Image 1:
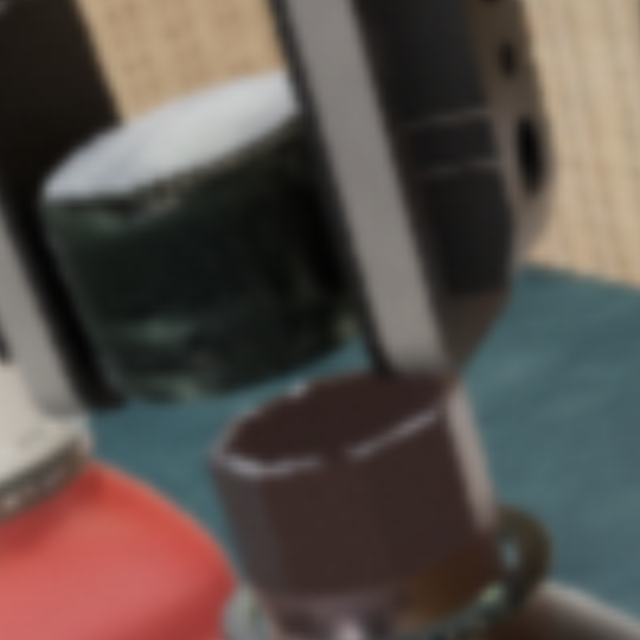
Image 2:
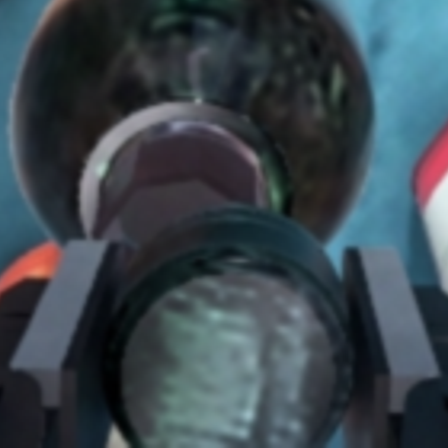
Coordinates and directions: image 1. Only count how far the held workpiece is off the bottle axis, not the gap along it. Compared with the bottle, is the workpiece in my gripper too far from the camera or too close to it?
It's too far from the camera.
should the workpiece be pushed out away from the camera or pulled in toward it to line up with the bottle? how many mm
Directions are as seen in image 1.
pulled in toward the camera, 7.2 mm
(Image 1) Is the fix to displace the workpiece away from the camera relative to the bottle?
No
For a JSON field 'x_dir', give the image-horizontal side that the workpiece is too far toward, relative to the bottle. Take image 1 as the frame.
left
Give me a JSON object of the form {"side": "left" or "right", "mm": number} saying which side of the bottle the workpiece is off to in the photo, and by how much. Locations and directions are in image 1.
{"side": "left", "mm": 4.2}
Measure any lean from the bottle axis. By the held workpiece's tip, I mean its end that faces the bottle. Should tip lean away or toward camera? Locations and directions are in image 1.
toward
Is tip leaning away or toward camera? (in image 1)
away
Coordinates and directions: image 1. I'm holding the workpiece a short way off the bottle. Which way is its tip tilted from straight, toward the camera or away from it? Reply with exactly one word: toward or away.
away
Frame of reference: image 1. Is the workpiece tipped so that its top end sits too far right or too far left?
left
